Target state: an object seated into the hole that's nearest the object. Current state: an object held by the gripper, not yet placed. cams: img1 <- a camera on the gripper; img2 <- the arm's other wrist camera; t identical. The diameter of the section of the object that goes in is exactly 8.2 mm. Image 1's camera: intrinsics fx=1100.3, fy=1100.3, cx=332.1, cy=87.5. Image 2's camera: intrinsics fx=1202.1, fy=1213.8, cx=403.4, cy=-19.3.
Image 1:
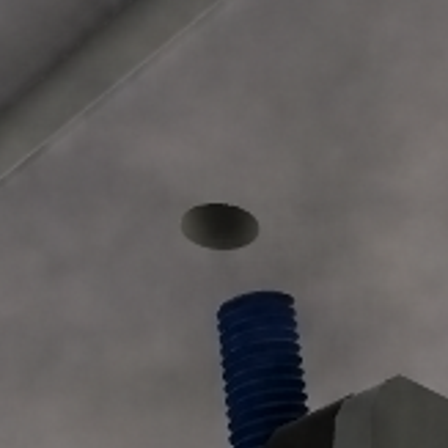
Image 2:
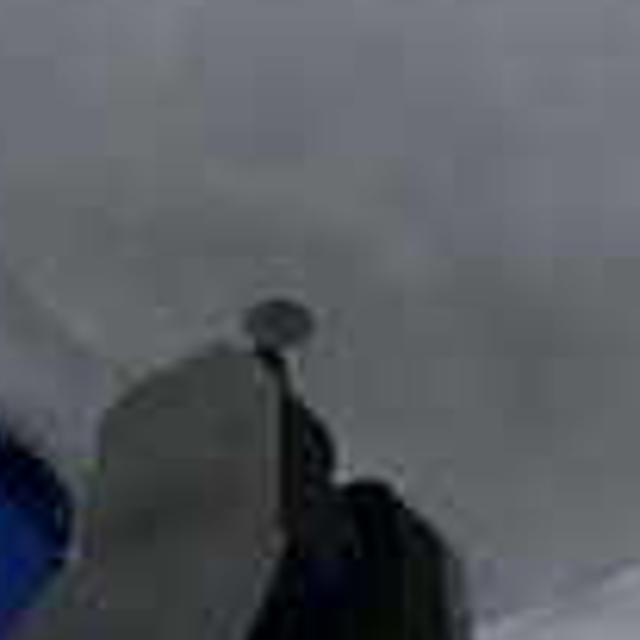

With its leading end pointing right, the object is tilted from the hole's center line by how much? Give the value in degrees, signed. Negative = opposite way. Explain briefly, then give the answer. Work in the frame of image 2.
Leading end at [249, 374]
10 mm back along its center line: [264, 439]
If it were straight, that would be at [244, 449]
The difference has a component of 19.2 px right
At about 9.26 px/mm, that's 19.2 / 9.26 = 2.1 mm
Its rear end leans asin(2.1 / 10) = 12° that way, so its leading end points left
So: -12
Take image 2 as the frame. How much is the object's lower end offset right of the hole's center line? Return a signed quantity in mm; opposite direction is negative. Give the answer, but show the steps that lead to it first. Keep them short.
Leading end at [249, 374], hole at [276, 325]
Gap along the axis ≈ 12.3 mm
Pushed straight in, it lands at [254, 293]
Its miss has a component of 23.4 px left
Scale that way ≈ 7.99 px/mm
Offset = 23.4 / 7.99 = 2.9 mm
So: -2.9
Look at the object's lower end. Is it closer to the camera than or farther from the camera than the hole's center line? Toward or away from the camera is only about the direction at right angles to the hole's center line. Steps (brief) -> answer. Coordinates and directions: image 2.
Image 2: leading end at [249, 374], hole at [276, 325]
Image 1: leading end at [255, 304], hole at [219, 228]
Let g be the gap along the axis, d the offset away from image 2's camera, and s the offset to the right in image 2
s ≈ -2.9 mm
In image 2 it looks 5.4 mm out along the axis: 0.75 g + 0.66 d + 0.01 s = 5.4
In image 1 it looks 4.5 mm across the axis (right is positive): -0.95 d + 0.3 s = 4.5
Solving: g = 12.2 mm, d = -5.7 mm
So: Closer
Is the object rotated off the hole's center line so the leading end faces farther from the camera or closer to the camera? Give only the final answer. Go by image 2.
Farther
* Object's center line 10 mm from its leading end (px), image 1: [266, 399]
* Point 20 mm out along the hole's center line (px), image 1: [202, 389]
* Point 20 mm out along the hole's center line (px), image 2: [270, 464]
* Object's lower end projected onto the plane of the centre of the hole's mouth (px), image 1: [262, 208]
